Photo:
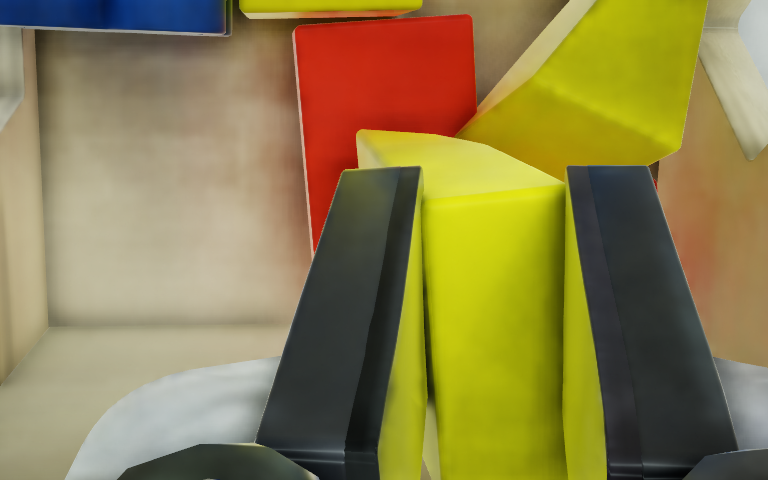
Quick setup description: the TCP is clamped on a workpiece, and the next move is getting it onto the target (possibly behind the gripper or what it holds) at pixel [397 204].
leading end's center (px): (408, 221)
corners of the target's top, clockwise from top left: (292, 24), (474, 12), (491, 367), (324, 384)
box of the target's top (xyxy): [292, 12, 491, 384]
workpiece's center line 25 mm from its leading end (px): (438, 259)
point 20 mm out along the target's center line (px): (414, 227)
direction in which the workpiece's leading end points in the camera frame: [-0.13, -0.21, 0.97]
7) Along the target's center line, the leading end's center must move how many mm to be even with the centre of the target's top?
Hard to tell when looking along the axis: probably 0 to 15 mm. A look from the side would settle it.
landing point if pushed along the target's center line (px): (398, 208)
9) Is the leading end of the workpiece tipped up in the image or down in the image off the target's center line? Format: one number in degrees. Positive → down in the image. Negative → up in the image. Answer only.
-1
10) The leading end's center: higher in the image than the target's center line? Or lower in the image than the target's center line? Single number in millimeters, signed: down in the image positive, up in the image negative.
0.6
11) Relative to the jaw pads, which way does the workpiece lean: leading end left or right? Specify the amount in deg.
14° left
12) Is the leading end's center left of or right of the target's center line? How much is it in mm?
0.2 mm right
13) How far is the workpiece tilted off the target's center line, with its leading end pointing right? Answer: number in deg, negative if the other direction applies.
-1
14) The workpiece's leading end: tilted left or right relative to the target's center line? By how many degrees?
1° left
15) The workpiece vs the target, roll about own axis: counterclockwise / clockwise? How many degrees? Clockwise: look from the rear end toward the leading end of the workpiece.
1° counterclockwise
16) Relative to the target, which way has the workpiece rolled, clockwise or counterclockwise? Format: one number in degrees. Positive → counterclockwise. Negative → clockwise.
1
